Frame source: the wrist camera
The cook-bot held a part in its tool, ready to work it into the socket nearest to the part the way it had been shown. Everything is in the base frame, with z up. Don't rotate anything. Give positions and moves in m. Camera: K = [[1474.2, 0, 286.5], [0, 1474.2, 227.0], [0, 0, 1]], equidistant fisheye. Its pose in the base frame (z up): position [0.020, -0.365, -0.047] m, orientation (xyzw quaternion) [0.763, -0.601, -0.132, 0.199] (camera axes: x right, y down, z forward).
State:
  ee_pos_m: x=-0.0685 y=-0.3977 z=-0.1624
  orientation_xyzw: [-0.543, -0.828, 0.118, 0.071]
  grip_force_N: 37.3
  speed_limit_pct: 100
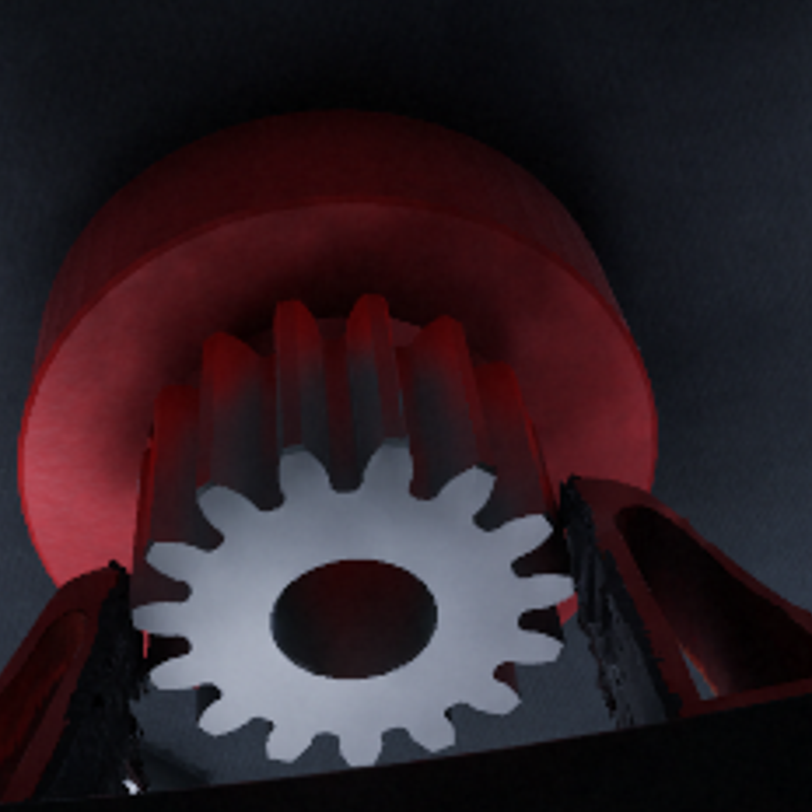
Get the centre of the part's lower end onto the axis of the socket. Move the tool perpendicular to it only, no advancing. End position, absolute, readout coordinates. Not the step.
x=-0.0742 y=-0.3996 z=-0.1624

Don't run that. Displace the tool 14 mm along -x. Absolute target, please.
x=-0.0825 y=-0.3977 z=-0.1624
